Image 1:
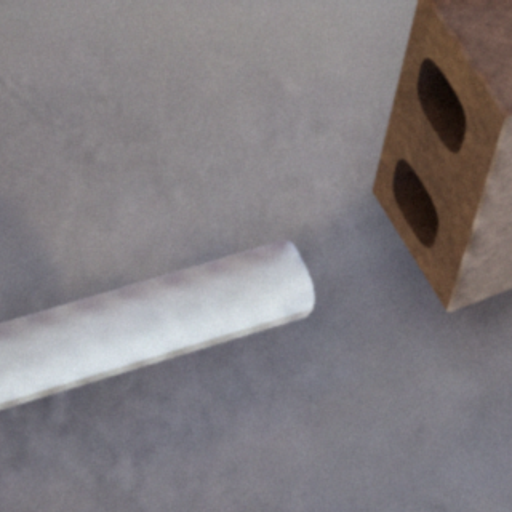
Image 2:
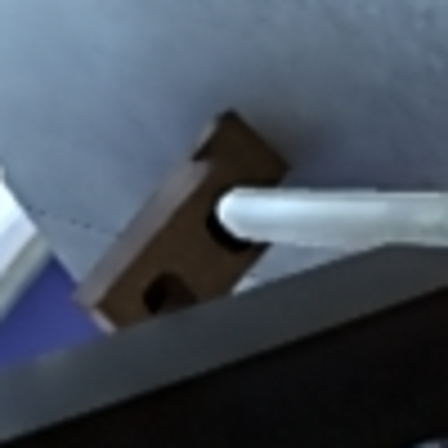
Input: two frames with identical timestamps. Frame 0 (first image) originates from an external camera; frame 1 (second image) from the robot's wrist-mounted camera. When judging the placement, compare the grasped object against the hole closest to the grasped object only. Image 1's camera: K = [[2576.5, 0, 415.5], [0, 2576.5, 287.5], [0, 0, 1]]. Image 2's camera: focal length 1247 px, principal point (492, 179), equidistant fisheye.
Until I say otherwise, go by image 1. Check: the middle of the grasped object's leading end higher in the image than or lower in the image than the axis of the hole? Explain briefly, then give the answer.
Leading end at (302, 275), hole at (415, 203)
Gap along the axis ≈ 21.8 mm
Pushed straight in, it lands at (434, 226)
Its miss has a component of 28.5 px down in the image
Scale that way ≈ 6.83 px/mm
Offset = 28.5 / 6.83 = 4.2 mm
Final answer: lower
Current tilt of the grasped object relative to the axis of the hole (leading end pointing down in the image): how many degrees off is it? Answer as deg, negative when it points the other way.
3
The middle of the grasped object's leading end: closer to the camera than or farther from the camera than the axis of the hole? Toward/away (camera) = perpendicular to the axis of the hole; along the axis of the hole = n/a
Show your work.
Image 1: leading end at (302, 275), hole at (415, 203)
Image 2: leading end at (239, 214), hole at (233, 226)
Let g be the gap along the axis, d the offset away from image 1's camera, and s the offset downward in image 1
s ≈ 4.2 mm
In image 1 it looks 18.5 mm out along the axis: 0.92 g + 0.39 d = 18.5
In image 2 it looks 1.4 mm out along the axis: 0.29 g + 0.91 d - 0.3 s = 1.4
Solving: g = 21.8 mm, d = -4.0 mm
Final answer: closer
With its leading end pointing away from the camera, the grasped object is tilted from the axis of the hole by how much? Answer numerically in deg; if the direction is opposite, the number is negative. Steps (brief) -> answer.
If it were straight, the grasped object would be seen about 70° from end-on
It's seen about 76° from end-on
Its rear end leans 76 - 70 = 6° farther from the camera, so its leading end points closer to the camera
Final answer: -6
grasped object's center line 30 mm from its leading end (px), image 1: (103, 339)
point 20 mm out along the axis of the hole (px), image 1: (295, 247)
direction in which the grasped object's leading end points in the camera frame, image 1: [0.91, -0.29, 0.29]
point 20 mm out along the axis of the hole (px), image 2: (258, 225)
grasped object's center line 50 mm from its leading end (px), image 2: (342, 214)
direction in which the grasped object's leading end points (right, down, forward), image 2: [-0.57, 0.02, 0.82]
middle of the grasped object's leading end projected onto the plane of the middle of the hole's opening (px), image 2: (212, 215)
